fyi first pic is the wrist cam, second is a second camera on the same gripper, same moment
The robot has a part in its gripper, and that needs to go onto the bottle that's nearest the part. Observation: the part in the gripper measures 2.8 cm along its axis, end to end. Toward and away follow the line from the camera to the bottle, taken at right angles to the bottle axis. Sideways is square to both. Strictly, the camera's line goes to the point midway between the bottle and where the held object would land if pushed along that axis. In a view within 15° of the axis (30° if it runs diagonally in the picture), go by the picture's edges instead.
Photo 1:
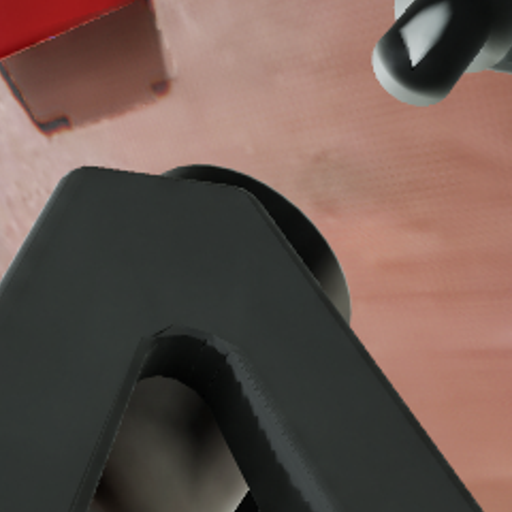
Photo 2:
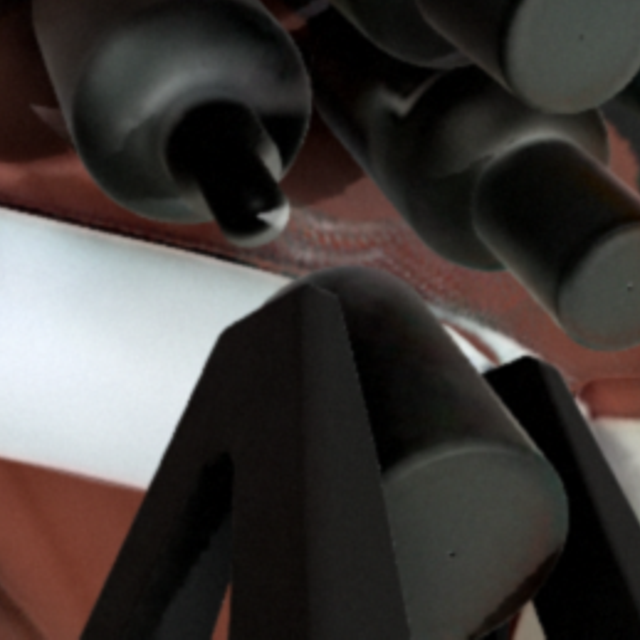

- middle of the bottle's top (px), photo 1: (412, 68)
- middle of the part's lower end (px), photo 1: (240, 267)
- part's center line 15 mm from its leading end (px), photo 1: (138, 389)
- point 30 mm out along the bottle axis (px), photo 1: (277, 235)
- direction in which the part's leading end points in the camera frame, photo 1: [0.53, -0.42, 0.74]
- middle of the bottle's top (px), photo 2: (254, 214)
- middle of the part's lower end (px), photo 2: (331, 355)
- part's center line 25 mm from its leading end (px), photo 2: (435, 527)
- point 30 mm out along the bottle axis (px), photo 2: (334, 351)
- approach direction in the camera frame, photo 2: [-0.27, -0.38, 0.88]
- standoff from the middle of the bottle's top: 0.0333 m
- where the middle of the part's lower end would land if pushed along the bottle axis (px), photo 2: (242, 202)
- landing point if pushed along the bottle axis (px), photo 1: (396, 77)

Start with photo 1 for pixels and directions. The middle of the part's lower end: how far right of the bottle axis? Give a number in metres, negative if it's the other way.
-0.0007

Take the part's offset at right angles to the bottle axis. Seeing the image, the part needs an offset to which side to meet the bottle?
The right

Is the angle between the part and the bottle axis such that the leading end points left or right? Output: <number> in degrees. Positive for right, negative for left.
0.6

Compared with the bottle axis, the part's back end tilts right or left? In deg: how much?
left, 0.6°

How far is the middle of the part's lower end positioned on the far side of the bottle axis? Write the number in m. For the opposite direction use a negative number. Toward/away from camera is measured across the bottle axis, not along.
0.0023

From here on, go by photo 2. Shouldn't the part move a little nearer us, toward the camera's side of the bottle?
No
